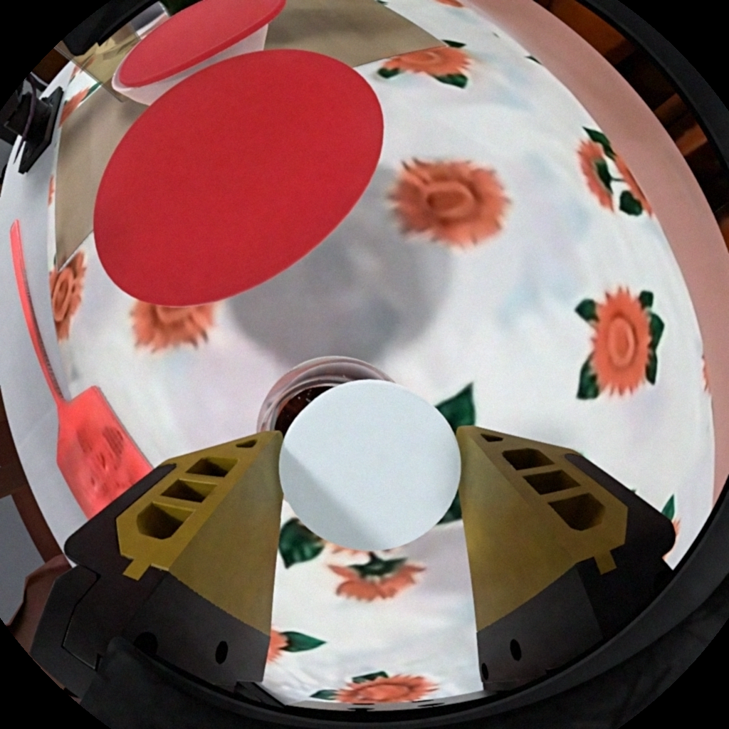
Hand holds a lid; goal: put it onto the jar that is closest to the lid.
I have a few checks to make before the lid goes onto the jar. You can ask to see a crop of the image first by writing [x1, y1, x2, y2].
[130, 270, 550, 690]
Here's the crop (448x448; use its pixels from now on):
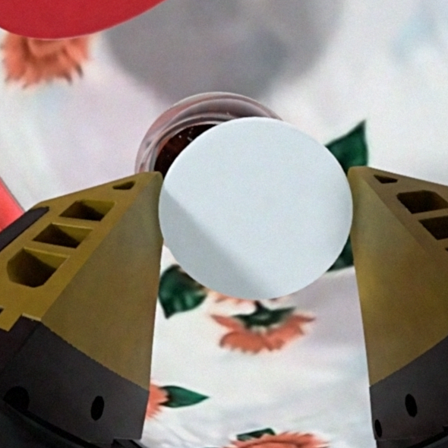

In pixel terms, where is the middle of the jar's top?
(210, 196)

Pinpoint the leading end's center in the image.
(255, 207)

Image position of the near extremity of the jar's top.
(227, 118)

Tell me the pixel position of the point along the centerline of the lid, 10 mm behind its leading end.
(255, 219)

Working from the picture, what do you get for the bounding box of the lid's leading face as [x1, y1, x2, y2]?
[167, 117, 344, 283]

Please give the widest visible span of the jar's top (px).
158 px

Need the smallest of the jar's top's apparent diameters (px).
147 px

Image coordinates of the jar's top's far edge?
(196, 264)

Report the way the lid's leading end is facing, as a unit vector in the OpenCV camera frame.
[0.01, -0.01, 1.00]

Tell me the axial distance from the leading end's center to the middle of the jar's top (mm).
2.4 mm

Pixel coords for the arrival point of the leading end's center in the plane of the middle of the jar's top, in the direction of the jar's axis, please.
(255, 205)

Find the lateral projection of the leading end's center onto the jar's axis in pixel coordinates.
(209, 199)

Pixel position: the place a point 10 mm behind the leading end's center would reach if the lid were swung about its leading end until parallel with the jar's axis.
(255, 219)

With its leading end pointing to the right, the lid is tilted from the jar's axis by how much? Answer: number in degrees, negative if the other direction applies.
0

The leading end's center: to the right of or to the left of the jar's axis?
right

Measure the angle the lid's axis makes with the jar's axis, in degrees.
1°

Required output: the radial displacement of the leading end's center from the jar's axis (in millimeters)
14.6 mm
